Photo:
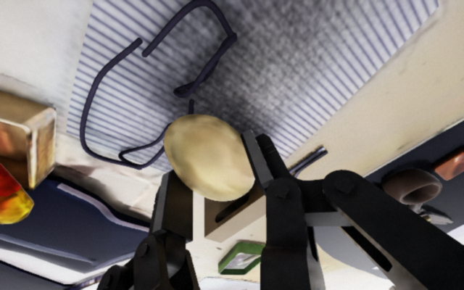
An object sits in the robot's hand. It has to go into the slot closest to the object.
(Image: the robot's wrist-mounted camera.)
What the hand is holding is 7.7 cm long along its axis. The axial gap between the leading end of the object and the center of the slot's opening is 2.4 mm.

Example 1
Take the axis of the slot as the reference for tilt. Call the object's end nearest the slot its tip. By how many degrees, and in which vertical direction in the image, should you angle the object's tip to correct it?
16° up

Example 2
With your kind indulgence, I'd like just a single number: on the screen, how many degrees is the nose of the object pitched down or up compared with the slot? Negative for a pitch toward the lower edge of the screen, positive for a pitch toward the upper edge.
-16°

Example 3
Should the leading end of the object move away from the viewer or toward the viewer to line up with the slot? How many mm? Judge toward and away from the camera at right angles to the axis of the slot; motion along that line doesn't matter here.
4 mm away

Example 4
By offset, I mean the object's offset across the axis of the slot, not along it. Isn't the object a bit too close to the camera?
Yes

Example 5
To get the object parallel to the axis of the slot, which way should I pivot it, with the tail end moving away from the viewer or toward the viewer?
Away

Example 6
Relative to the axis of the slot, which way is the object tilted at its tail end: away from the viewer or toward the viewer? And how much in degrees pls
20° toward

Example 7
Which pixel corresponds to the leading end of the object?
[236, 197]

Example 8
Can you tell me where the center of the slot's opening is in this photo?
[231, 208]

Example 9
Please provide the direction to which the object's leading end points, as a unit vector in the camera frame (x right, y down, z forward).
[0.36, 0.68, 0.63]

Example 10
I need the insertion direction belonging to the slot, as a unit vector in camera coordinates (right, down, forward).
[0.73, 0.49, 0.48]

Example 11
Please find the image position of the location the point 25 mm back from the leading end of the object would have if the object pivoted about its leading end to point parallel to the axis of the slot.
[211, 184]

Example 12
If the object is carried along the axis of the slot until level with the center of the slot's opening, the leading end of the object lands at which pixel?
[239, 198]
